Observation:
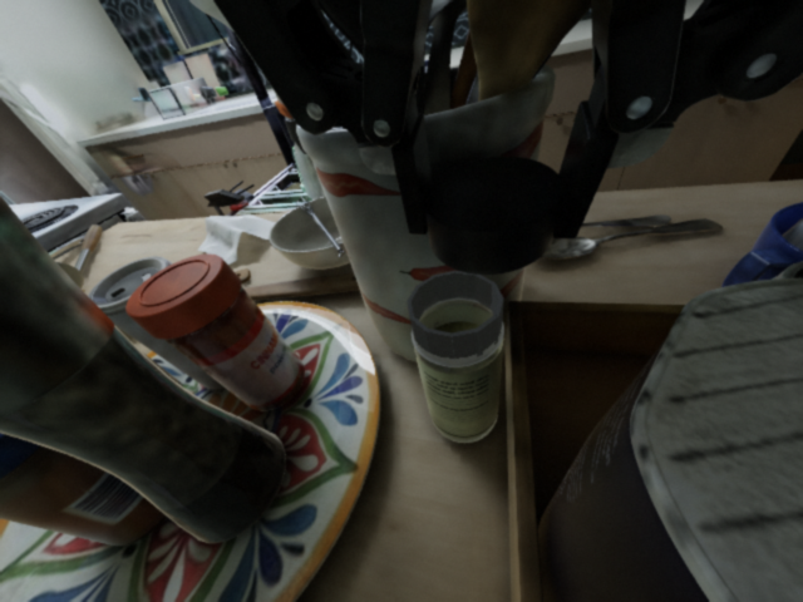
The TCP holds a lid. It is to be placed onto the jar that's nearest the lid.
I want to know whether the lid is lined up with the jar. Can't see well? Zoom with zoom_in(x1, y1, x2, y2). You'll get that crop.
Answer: zoom_in(340, 110, 610, 380)
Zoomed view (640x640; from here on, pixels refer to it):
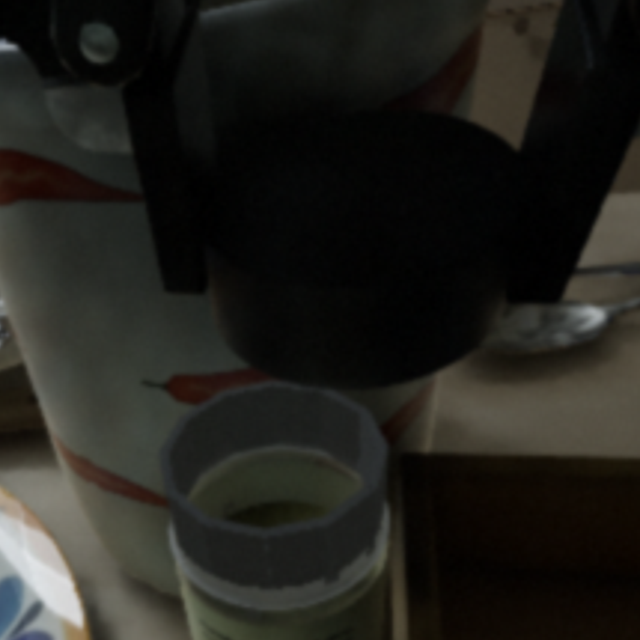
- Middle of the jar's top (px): [268, 448]
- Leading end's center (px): [352, 288]
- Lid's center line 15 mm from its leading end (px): [355, 213]
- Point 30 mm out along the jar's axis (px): [256, 318]
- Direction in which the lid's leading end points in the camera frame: [0.20, 0.62, 0.76]
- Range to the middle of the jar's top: 13.9 cm
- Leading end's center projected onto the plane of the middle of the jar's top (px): [350, 406]
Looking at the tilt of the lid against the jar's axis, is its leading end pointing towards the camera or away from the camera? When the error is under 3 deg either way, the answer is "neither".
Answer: Away
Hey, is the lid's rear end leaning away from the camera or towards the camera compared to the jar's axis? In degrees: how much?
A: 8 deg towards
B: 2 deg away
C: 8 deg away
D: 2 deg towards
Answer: A
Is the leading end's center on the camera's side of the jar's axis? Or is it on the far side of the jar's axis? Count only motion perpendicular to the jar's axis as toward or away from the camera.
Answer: Far side
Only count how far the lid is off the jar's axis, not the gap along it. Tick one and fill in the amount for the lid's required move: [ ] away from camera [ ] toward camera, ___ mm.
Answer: Toward camera, 12 mm
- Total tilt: 8 deg
